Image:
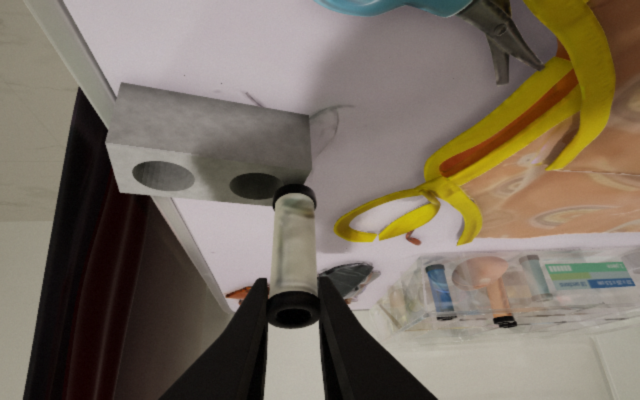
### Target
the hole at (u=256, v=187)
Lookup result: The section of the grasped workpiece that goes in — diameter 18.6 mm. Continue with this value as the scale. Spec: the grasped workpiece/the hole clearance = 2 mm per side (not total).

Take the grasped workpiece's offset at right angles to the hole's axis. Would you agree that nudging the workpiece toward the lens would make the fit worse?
No
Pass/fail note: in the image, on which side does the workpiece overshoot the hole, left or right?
Right
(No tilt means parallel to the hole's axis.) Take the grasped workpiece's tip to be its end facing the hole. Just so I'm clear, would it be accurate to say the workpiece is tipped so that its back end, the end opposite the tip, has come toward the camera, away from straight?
Yes
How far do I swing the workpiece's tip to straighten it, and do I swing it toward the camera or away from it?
15°, toward the camera
